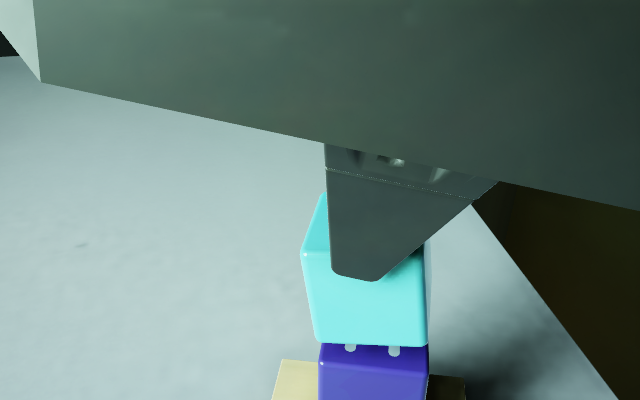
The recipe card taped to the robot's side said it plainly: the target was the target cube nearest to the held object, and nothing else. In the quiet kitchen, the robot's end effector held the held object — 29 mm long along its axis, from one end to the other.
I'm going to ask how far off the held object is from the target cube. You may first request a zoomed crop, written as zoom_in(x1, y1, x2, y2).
zoom_in(260, 200, 460, 400)
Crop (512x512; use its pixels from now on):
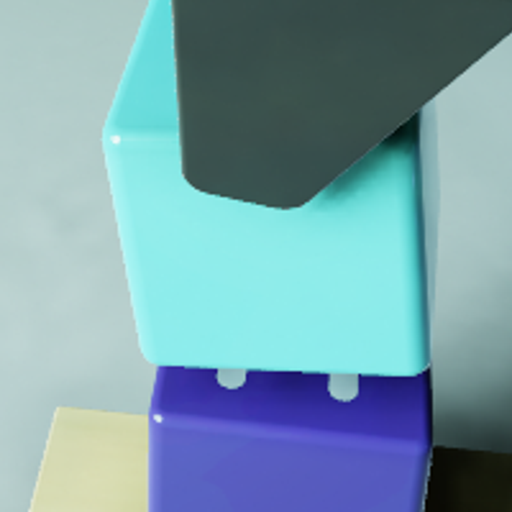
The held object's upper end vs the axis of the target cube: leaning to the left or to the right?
Left
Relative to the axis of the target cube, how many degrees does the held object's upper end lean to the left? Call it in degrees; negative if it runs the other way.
8
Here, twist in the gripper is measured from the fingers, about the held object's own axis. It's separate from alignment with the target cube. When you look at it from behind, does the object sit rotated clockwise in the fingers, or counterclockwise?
clockwise
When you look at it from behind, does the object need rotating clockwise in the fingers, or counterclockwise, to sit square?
counterclockwise
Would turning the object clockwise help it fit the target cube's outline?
No.
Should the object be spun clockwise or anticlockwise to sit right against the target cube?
anticlockwise
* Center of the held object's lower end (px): (298, 277)
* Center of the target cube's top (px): (297, 332)
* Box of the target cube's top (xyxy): [145, 232, 435, 450]
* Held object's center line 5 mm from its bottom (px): (294, 241)
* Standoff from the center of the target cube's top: 0.0075 m
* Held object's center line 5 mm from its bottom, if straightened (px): (300, 241)
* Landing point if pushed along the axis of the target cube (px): (294, 329)
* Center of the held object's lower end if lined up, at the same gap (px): (301, 280)
